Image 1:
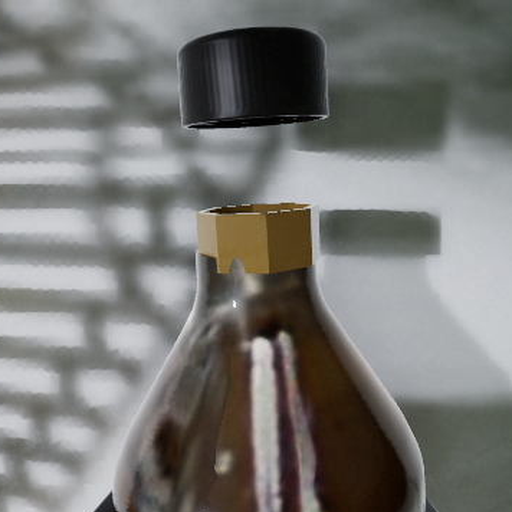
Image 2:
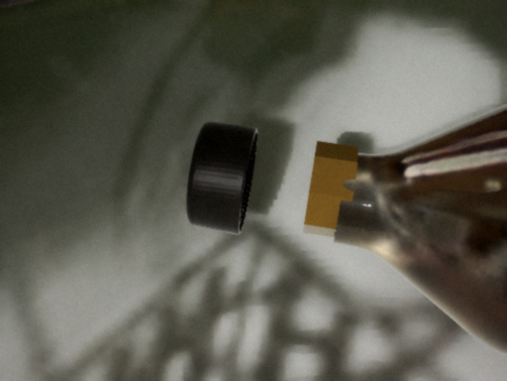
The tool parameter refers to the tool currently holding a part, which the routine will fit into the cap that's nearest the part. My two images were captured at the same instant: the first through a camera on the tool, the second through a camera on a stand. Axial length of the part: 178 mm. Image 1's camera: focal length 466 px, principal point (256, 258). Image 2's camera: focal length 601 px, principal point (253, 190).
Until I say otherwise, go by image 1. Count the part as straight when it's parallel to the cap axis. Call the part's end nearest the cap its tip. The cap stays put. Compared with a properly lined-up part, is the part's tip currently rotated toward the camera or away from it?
The tip is rotated 2.0° away from the camera.
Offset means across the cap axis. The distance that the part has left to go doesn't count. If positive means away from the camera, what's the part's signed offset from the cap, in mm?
-3 mm
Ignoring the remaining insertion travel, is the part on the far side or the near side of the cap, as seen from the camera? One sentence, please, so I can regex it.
It is on the near side.
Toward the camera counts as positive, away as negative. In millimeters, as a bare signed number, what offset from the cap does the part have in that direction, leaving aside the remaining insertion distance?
3
